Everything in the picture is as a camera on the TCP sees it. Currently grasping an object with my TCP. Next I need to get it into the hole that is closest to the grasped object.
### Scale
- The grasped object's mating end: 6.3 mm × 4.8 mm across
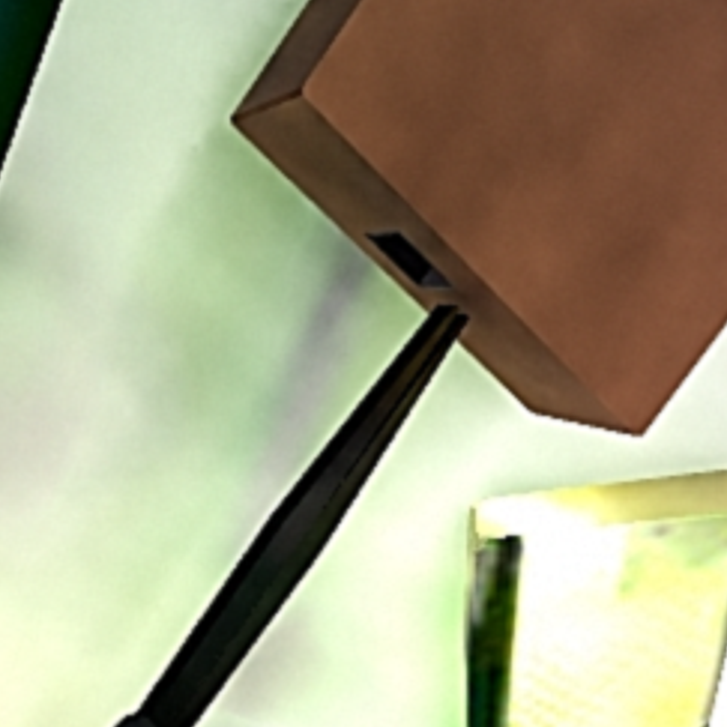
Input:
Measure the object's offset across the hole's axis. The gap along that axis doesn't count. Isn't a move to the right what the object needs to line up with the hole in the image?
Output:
No
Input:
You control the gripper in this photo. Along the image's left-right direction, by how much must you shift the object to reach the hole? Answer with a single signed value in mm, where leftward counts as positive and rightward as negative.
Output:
+9 mm
